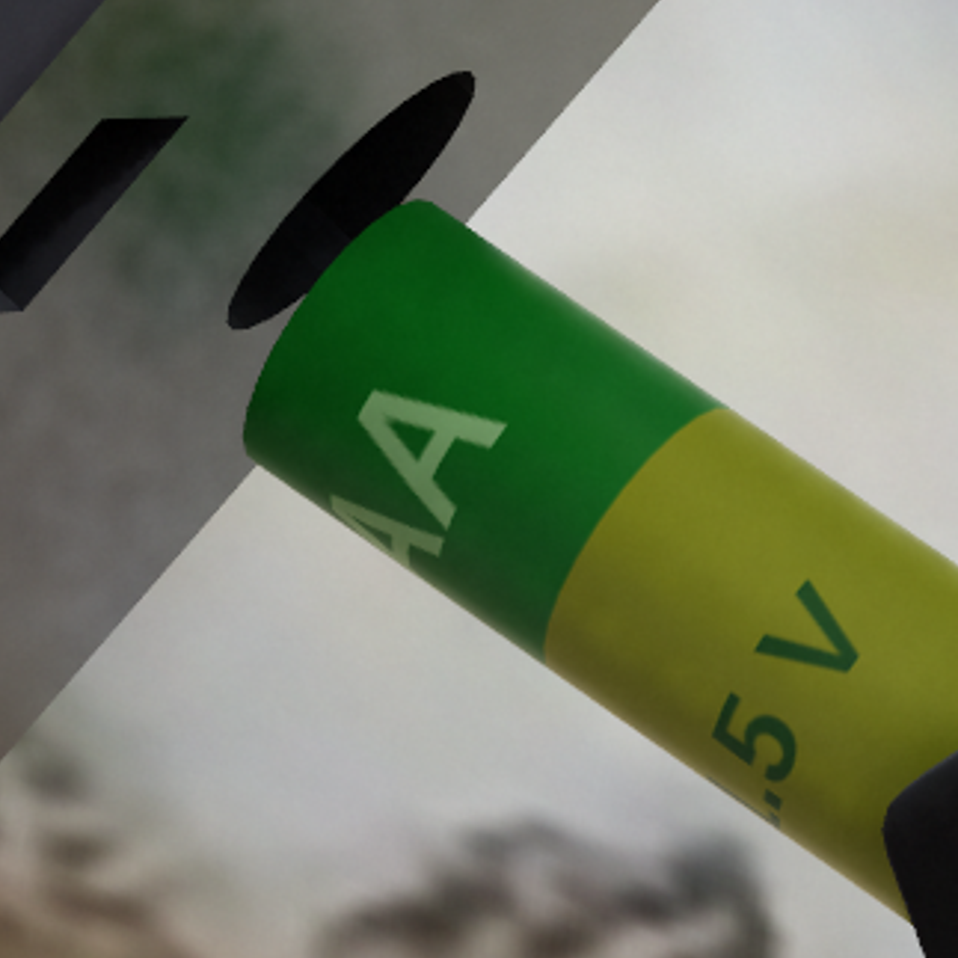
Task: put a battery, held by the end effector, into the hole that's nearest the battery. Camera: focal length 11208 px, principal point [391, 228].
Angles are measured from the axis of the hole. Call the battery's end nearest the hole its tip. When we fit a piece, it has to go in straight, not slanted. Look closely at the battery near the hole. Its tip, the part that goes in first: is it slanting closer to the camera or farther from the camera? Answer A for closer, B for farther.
B
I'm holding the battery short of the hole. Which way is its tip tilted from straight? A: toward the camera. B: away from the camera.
B
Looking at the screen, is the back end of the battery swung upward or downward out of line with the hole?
upward
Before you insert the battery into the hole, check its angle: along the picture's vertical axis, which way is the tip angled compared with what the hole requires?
Down
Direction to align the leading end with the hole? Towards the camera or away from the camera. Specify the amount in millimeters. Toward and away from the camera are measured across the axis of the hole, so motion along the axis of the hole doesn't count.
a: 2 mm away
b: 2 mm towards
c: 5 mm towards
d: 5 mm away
a
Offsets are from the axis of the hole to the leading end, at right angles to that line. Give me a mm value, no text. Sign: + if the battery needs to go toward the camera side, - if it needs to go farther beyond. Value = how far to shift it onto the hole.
-2
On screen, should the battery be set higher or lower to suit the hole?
higher
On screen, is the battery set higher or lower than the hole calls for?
lower
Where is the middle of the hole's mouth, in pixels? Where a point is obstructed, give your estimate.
[351, 201]
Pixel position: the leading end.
[317, 314]
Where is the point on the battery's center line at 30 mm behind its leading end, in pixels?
[853, 688]
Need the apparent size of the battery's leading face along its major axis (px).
315 px
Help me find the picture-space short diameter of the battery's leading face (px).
101 px
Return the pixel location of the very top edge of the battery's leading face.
[409, 186]
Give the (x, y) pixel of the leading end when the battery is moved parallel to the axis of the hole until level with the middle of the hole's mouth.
[271, 270]
